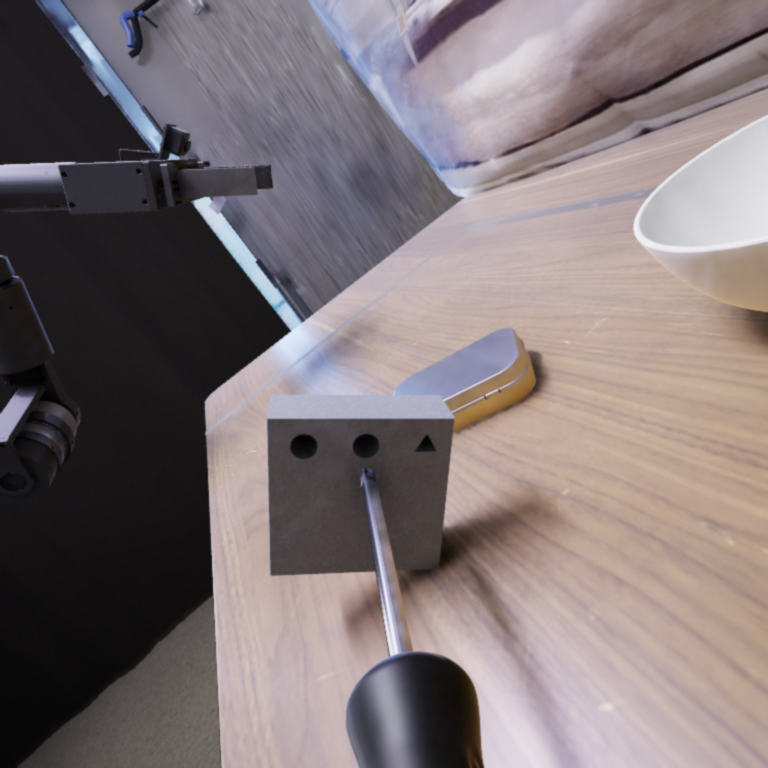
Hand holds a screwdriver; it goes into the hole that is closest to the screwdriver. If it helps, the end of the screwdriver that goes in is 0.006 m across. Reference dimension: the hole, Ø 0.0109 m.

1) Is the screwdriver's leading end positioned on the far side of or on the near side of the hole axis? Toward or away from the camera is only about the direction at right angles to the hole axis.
Far side
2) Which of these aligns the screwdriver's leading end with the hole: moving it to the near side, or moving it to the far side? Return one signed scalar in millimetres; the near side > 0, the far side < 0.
+7.7
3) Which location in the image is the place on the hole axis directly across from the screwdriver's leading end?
(367, 451)
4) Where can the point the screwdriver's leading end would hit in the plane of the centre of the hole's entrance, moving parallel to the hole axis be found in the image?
(364, 463)
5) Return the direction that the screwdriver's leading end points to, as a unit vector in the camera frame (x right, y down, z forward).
[-0.12, -0.33, 0.94]
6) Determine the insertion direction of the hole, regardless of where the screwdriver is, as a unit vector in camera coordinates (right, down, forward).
[-0.13, -0.33, 0.93]
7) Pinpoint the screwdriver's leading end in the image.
(366, 469)
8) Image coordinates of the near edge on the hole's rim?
(363, 434)
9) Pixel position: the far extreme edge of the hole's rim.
(368, 457)
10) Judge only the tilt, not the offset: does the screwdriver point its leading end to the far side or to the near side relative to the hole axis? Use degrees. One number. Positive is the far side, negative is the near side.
+1
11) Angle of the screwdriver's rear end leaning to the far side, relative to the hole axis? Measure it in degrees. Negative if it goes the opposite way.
-1
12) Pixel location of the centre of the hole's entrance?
(365, 446)
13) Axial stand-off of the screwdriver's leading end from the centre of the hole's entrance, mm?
5.0 mm
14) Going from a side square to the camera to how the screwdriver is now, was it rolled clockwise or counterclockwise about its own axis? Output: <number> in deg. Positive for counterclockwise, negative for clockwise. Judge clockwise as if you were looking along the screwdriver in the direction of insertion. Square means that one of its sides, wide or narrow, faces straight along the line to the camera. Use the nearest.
-23
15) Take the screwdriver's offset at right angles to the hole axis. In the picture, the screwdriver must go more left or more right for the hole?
More right
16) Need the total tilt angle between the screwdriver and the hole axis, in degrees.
1
